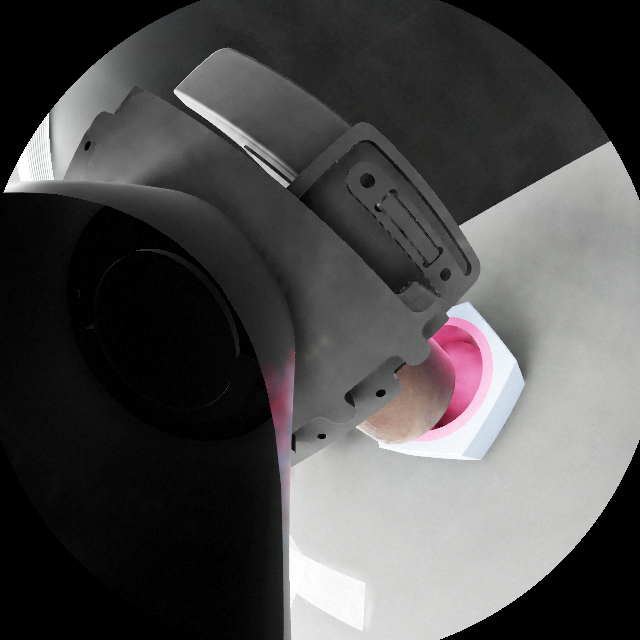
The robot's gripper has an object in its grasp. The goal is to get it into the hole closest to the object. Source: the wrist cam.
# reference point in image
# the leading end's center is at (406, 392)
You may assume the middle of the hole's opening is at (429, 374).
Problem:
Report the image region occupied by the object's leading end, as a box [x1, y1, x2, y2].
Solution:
[364, 347, 456, 445]
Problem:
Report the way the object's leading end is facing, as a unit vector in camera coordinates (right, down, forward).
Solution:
[0.74, 0.62, 0.28]
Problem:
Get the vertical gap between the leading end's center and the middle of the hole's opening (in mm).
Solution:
9.1
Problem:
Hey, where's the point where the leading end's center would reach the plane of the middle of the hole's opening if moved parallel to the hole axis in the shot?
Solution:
(412, 396)
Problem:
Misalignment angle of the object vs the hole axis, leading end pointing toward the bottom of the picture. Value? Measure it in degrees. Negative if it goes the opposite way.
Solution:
6
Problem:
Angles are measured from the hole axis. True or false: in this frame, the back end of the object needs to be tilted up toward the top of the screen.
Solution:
False
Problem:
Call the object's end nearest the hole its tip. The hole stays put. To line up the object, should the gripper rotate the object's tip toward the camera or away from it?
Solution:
Rotate the tip 8° away from the camera.
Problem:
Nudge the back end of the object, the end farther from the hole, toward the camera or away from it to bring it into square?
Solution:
Toward the camera
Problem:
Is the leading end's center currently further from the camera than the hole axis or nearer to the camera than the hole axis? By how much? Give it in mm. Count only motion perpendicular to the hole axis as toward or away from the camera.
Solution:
1.4 mm further
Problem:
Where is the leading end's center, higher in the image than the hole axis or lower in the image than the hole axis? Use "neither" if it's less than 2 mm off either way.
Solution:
lower
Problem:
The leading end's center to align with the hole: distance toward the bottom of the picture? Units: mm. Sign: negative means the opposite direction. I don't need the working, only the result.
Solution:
-20.4
